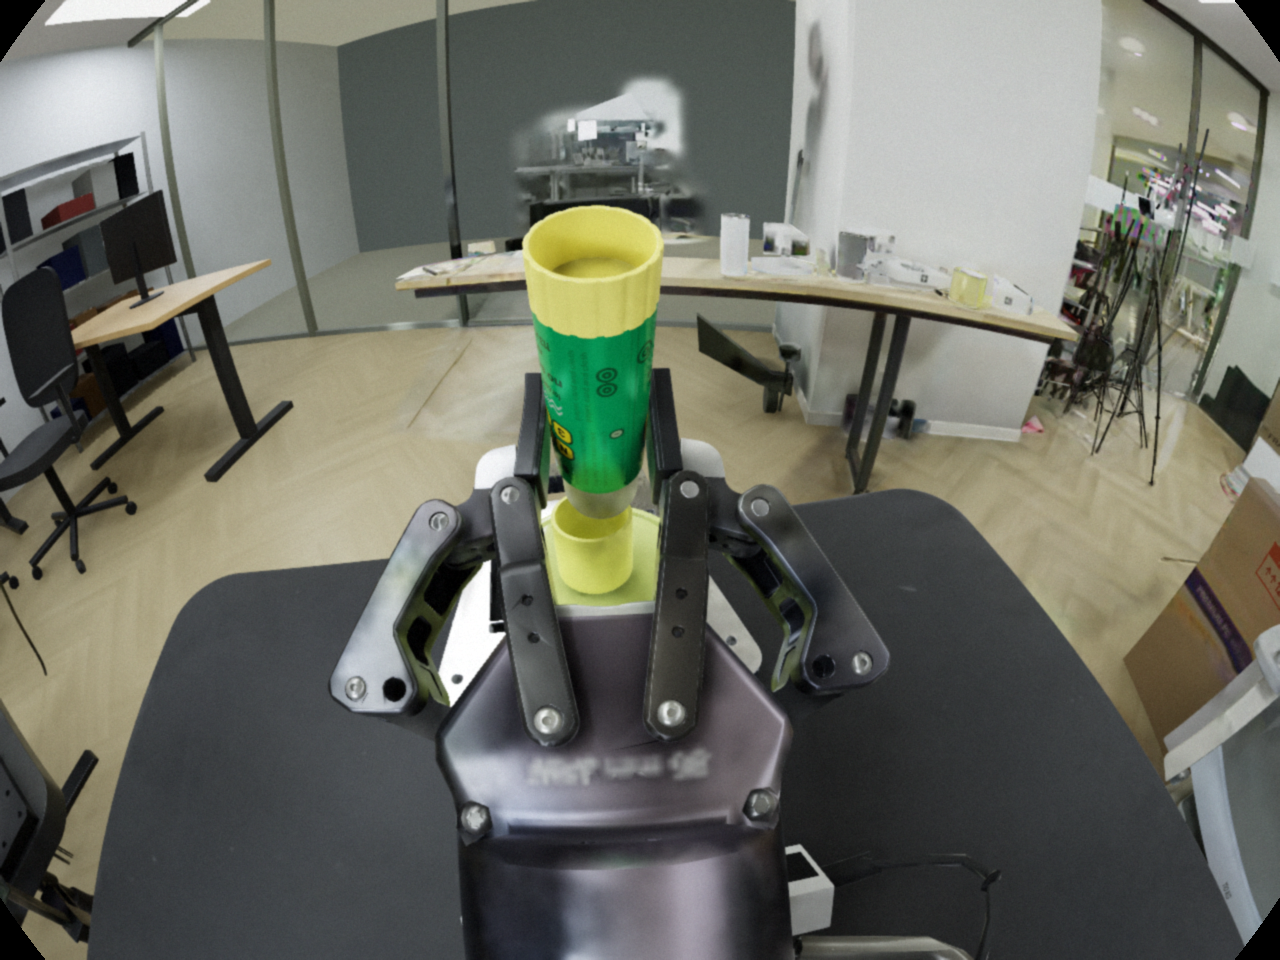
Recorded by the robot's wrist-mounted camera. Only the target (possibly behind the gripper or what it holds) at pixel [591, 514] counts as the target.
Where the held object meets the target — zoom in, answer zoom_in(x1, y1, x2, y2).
zoom_in(370, 180, 820, 630)
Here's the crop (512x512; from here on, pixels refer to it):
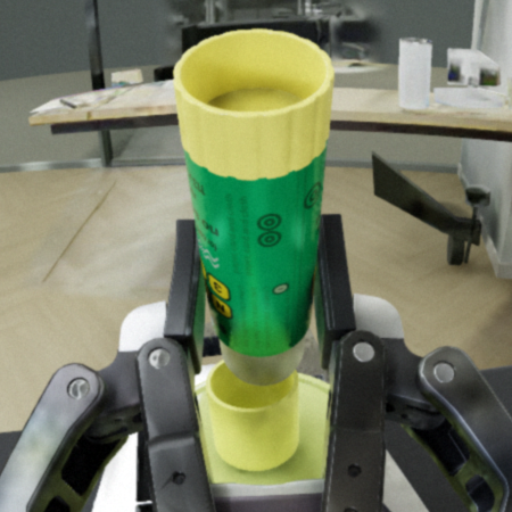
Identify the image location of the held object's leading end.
(262,353)
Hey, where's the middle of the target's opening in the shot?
(252,380)
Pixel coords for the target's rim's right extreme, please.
(293,377)
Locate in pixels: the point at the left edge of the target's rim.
(210,382)
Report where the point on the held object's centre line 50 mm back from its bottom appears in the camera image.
(259,260)
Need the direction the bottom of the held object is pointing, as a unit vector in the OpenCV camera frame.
[-0.04, 0.50, 0.86]
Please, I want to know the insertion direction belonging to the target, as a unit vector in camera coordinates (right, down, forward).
[0.00, 0.80, 0.60]
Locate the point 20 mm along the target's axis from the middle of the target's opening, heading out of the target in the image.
(248,330)
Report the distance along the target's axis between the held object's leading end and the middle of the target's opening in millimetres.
6.7 mm
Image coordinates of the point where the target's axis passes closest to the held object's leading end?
(250,364)
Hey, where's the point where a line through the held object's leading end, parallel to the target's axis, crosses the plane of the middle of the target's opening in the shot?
(263,368)
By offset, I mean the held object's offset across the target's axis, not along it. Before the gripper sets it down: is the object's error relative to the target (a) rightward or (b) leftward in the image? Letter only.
a
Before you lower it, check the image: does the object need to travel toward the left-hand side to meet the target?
Yes
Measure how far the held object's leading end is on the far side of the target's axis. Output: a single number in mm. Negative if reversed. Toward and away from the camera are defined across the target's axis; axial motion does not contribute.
5.5
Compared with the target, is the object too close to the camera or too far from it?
Too far
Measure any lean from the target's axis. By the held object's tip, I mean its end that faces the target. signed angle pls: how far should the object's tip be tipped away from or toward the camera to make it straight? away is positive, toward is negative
-23°
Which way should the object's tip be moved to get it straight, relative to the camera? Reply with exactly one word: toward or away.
toward
